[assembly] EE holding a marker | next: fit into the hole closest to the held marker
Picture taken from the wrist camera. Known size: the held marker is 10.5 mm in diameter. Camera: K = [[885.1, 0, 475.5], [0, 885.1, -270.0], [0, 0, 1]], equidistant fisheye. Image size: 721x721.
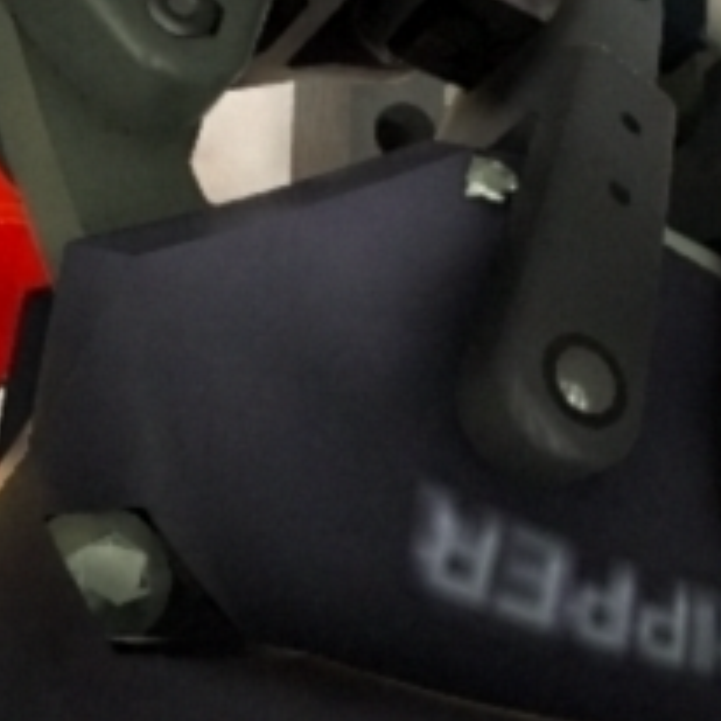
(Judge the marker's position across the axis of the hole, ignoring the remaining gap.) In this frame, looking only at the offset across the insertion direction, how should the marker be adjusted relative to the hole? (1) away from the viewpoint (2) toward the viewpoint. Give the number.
2

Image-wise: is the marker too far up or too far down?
Too far up
